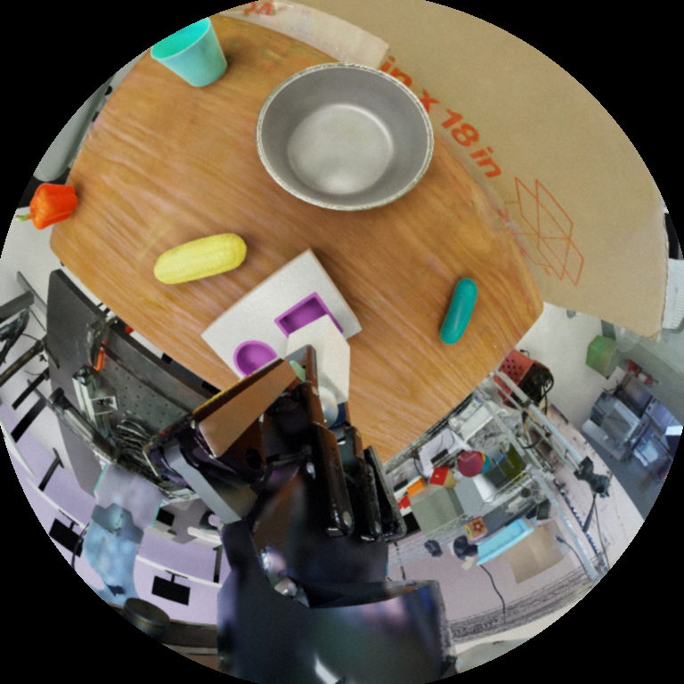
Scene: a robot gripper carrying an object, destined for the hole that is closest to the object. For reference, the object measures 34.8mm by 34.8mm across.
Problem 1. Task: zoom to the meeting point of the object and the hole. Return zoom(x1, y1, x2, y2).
zoom(240, 260, 380, 400)
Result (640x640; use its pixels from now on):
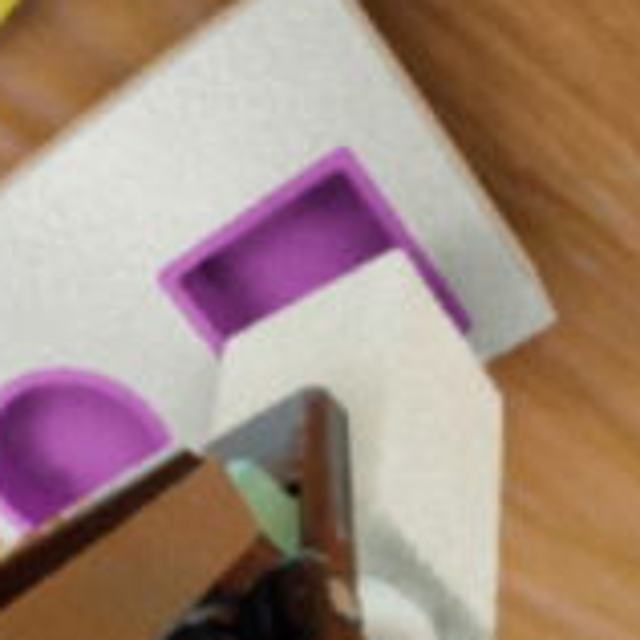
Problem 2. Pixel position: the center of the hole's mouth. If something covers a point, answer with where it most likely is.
[315, 301]
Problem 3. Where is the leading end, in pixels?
[365, 369]
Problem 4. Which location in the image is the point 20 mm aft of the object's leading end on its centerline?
[359, 443]
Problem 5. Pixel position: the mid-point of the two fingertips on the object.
[340, 511]
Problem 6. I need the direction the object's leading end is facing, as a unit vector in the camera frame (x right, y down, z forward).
[-0.03, -0.57, 0.82]
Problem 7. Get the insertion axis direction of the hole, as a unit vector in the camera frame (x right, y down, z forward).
[-0.11, -0.45, 0.88]
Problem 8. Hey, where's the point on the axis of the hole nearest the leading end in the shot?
[314, 339]
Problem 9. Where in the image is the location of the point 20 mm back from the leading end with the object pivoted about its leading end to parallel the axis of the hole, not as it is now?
[370, 429]
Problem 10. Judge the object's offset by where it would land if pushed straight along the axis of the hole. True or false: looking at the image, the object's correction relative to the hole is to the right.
False
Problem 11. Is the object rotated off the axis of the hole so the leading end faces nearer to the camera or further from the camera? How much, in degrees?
8° nearer
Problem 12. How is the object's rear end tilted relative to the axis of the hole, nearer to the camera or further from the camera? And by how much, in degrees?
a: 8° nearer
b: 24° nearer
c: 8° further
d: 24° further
c
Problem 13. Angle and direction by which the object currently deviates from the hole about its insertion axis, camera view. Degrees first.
2° clockwise
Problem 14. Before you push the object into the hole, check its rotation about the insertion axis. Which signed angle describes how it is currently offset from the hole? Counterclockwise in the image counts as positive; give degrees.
-2°
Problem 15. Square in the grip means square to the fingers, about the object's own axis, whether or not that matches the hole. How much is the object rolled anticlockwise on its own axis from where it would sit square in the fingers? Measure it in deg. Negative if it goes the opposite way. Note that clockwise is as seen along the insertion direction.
-1
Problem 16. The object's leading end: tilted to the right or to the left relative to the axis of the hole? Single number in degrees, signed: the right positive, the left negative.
5
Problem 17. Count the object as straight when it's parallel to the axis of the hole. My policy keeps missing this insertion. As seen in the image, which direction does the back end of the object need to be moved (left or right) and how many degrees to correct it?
Right, 5 degrees
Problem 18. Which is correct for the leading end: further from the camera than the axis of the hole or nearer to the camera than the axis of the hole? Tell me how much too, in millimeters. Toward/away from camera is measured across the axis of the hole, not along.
6 mm further
